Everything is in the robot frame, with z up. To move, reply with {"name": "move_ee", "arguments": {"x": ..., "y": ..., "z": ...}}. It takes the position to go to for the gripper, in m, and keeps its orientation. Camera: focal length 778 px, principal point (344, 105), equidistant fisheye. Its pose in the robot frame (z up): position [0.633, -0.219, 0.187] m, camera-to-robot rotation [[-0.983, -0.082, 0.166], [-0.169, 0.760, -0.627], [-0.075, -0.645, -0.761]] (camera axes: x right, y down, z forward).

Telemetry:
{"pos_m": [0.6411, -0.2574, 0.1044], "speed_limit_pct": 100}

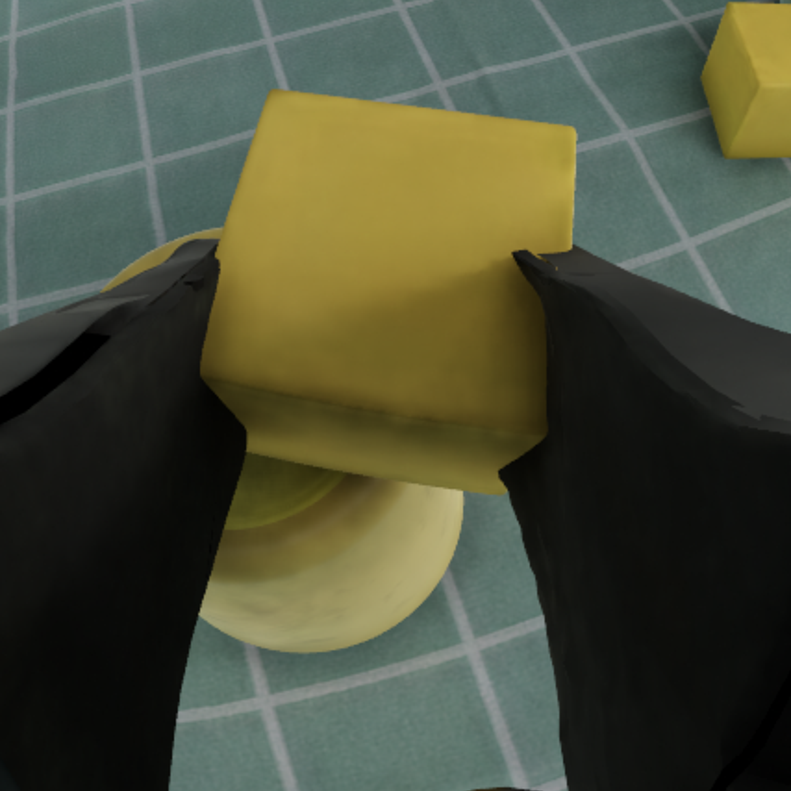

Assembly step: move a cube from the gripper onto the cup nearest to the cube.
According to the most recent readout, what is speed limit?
100%
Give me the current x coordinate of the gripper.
0.6411
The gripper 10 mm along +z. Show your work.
Now at [0.6411, -0.2574, 0.1044]
Move by [0.0000, 0.0000, 0.0100]
x: 0.6411 + 0.0000 = 0.6411
y: -0.2574 + 0.0000 = -0.2574
z: 0.1044 + 0.0100 = 0.1144
Final answer: {"name": "move_ee", "arguments": {"x": 0.6411, "y": -0.2574, "z": 0.1144}}
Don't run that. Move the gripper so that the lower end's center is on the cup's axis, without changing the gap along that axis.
{"name": "move_ee", "arguments": {"x": 0.6642, "y": -0.2516, "z": 0.1044}}
